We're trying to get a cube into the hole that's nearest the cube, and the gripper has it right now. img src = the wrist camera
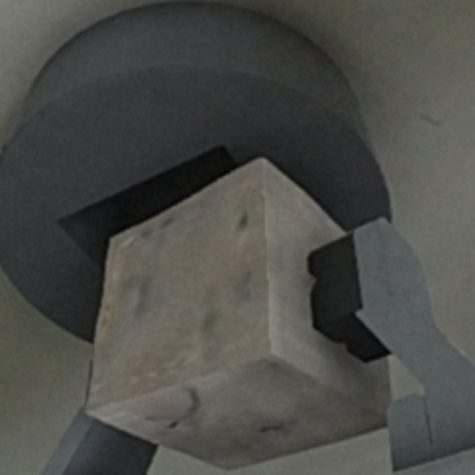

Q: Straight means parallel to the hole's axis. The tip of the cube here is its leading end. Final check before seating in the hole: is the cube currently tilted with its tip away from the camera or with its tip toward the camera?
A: It is tilted with its tip 8° toward the camera.
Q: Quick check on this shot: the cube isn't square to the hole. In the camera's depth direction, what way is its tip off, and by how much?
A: Toward the camera, 8°
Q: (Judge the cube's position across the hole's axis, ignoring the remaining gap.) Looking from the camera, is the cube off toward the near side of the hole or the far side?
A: Near side
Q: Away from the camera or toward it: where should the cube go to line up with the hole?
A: Away from it
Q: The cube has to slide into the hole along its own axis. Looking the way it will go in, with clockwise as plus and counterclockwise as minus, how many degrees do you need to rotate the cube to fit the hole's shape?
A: +10°
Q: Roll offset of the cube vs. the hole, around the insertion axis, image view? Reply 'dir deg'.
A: ccw 10
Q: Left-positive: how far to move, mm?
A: 12.3 mm
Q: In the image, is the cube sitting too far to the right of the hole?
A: Yes
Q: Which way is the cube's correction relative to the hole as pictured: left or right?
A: Left
